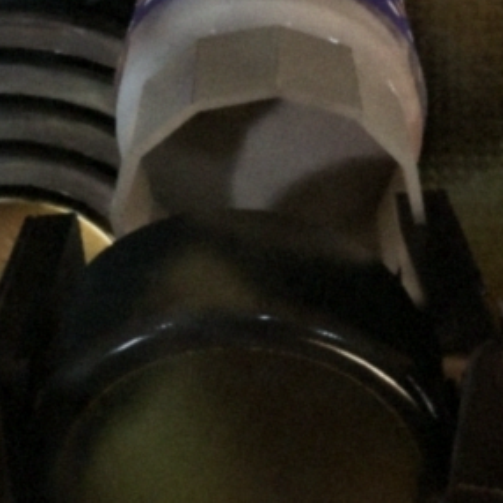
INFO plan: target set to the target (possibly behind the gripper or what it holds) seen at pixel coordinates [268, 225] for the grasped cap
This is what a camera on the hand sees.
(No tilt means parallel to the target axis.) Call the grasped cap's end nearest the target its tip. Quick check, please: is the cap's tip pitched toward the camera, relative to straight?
No

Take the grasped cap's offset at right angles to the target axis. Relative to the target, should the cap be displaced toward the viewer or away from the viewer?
Toward the viewer

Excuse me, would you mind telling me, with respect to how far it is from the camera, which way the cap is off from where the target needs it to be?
Too far from the camera

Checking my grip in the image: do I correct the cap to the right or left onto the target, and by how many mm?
Right, 4 mm
